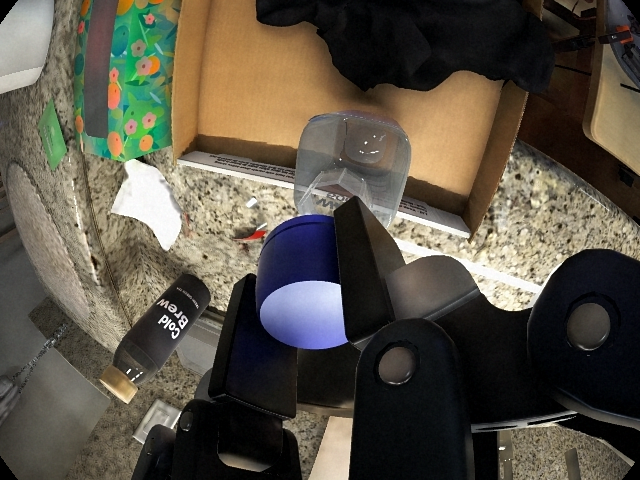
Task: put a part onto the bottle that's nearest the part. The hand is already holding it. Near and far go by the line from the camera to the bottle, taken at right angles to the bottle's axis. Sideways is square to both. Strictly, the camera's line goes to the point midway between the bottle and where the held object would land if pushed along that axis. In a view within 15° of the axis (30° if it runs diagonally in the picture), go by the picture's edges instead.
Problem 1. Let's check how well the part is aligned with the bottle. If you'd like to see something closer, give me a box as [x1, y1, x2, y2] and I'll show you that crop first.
[180, 180, 420, 420]
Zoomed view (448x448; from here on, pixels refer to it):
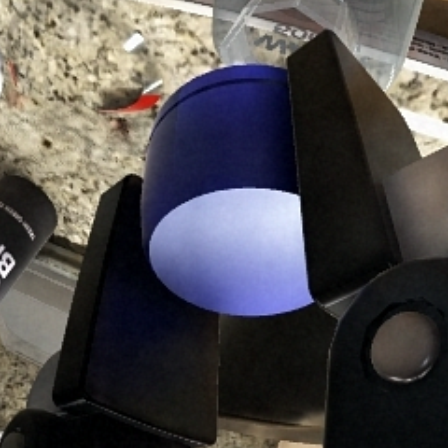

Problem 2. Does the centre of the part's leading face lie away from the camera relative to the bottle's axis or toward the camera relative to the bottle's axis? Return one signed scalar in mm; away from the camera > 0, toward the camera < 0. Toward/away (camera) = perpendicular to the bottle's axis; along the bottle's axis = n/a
+3.5

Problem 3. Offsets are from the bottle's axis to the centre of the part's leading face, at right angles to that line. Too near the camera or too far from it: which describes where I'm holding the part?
Too far from it.
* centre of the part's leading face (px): (251, 151)
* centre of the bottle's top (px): (283, 63)
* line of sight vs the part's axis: 39°
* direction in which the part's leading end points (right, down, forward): [-0.01, -0.57, 0.82]
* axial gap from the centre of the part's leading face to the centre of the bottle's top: 25.1 mm
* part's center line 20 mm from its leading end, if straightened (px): (212, 241)
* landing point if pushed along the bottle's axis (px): (282, 80)
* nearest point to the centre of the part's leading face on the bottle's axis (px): (252, 131)
